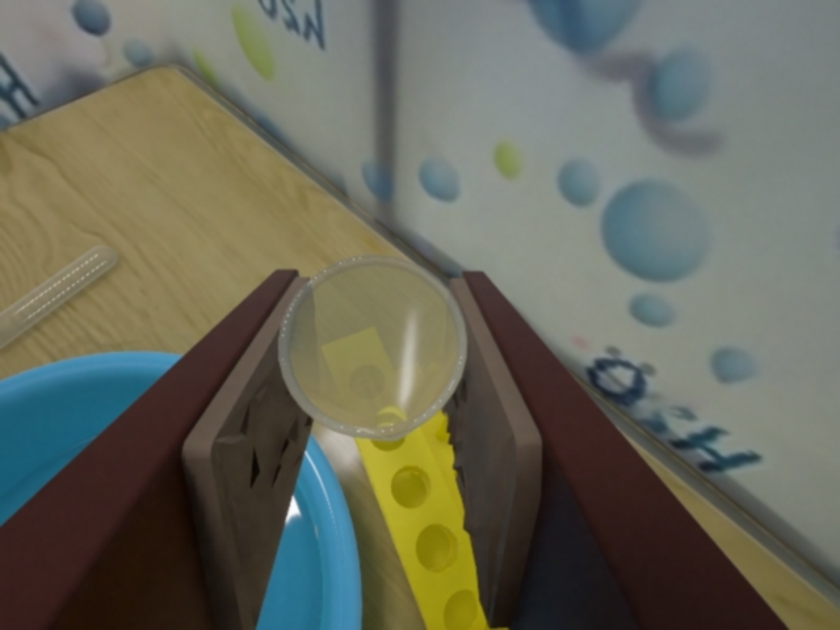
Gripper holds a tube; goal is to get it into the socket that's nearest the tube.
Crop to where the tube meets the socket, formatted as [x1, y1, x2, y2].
[340, 370, 480, 510]
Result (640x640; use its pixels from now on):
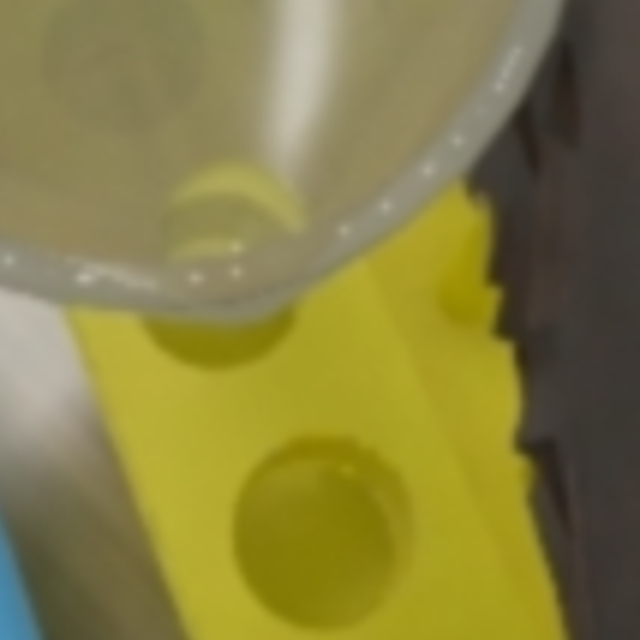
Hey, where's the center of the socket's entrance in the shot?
(218, 278)
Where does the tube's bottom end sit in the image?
(235, 241)
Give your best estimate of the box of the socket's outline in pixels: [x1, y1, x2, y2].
[131, 191, 306, 369]
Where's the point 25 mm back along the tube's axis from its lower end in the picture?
(233, 232)
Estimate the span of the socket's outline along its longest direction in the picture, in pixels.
180
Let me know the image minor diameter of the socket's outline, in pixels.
174
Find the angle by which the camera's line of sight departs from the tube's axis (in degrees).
2.5
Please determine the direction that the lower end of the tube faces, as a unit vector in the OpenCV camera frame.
[-0.05, 0.29, 0.96]
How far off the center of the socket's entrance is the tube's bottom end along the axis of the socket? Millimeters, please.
Unclear when looking along the axis: roughly 0 to 21 mm. A side view would help.
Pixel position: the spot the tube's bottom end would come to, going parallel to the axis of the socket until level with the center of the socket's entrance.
(235, 250)
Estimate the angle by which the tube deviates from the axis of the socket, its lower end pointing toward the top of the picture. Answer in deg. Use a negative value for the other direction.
10.8
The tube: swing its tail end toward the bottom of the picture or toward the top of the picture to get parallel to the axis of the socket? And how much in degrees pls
10.8° up
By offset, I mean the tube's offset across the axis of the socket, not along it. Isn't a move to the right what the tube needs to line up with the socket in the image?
No
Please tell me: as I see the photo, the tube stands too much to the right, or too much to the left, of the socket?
Too much to the right
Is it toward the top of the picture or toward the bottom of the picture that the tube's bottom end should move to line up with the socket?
down
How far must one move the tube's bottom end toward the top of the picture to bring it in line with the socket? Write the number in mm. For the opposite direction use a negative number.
-3.5
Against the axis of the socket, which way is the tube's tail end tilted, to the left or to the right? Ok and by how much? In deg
1.4° left
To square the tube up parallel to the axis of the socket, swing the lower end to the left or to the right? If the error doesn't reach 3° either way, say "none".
none
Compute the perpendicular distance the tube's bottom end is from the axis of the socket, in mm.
4.0
